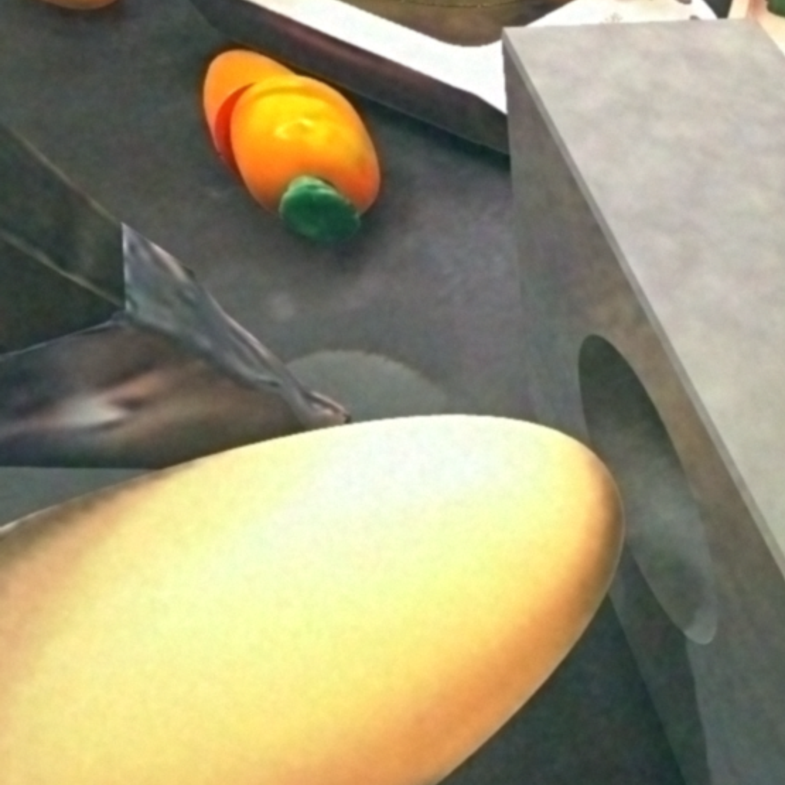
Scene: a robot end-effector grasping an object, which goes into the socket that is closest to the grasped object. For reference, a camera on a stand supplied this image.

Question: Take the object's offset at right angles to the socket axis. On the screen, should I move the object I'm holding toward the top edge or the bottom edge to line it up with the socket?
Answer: bottom

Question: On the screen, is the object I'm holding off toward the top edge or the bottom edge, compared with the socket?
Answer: top

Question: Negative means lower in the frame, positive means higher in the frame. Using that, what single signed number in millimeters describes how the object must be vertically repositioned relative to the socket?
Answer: -1 mm

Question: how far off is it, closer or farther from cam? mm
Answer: closer, 5 mm

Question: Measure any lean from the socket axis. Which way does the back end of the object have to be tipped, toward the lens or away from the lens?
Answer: Toward the lens

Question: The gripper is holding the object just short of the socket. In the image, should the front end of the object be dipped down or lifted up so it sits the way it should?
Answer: down

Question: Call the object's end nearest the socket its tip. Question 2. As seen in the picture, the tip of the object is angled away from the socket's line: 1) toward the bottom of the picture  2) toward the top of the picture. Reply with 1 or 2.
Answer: 2

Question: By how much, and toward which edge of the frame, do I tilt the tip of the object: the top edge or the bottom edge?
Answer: 4° toward the bottom edge
